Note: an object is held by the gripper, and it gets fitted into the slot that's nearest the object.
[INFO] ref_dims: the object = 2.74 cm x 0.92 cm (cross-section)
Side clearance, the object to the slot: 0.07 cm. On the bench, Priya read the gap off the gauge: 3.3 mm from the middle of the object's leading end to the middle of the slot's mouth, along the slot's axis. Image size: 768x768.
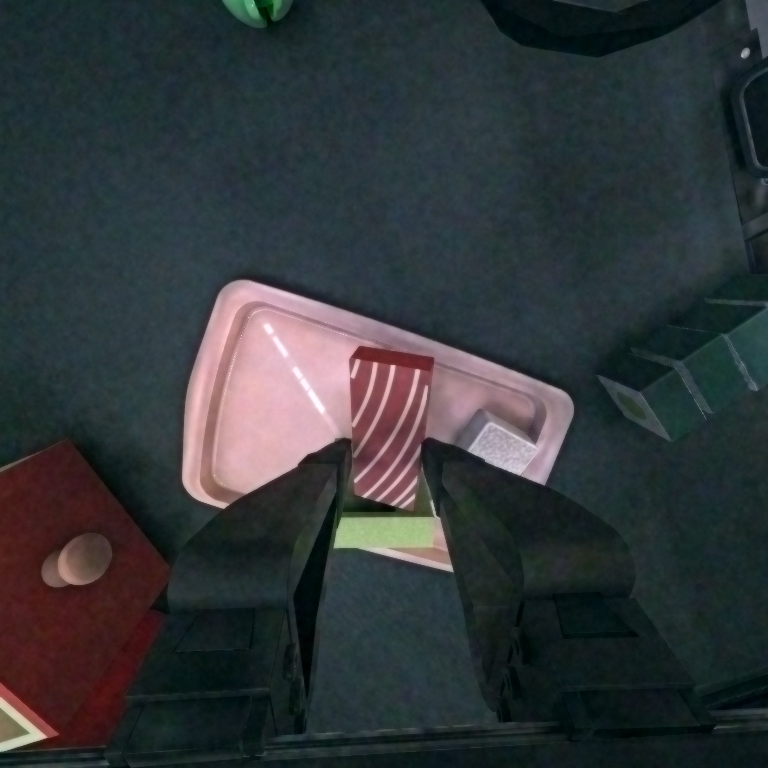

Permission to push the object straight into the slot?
Not yet. Tilt the object's tail end 17° further from the camera, pivoting on its leading end. Roll it 17° anticlockwise, as seen from its tail end. Move the object 10.3 mm to the left and 1.8 mm nearer to the camera. Then guide it straight in.

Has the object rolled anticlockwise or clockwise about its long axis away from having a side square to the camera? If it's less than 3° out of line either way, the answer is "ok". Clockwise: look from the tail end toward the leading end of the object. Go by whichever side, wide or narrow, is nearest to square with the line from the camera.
clockwise

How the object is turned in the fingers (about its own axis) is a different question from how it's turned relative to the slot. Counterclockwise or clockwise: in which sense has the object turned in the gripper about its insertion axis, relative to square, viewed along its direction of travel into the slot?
Clockwise

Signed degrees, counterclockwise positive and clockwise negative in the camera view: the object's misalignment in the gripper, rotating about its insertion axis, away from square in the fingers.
-18°
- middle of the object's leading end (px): (386, 495)
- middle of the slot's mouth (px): (363, 504)
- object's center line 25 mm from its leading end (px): (387, 457)
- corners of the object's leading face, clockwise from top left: (361, 480), (417, 494), (413, 511), (354, 495)
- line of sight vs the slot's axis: 53°
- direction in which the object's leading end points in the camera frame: [-0.02, 0.82, 0.57]
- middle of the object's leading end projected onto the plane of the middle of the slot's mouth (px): (386, 501)
